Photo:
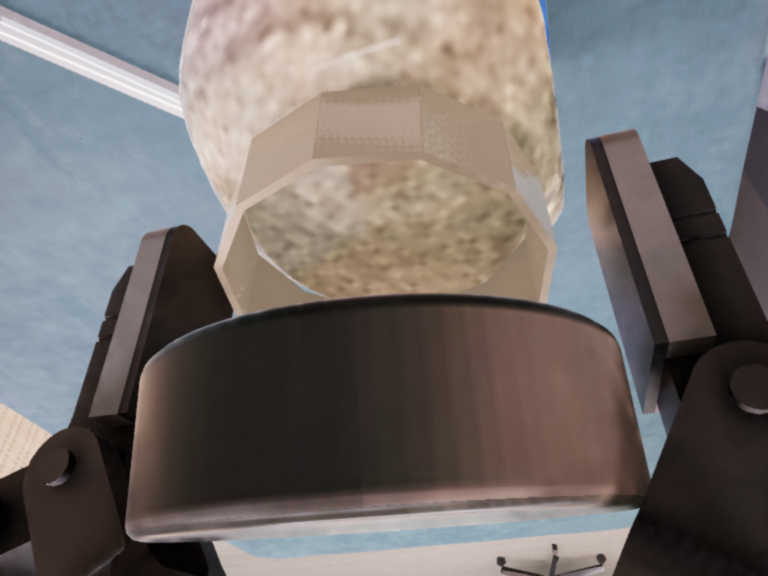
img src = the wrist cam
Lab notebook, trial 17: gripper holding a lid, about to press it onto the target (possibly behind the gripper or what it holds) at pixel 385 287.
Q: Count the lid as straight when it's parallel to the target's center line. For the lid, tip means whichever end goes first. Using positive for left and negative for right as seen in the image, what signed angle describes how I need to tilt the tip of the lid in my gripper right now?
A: -4°
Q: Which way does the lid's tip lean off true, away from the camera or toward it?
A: Toward
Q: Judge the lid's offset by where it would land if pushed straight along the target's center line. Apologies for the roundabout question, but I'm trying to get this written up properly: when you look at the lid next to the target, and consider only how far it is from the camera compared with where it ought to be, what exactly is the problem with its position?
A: It's too close to the camera
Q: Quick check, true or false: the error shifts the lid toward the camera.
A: True
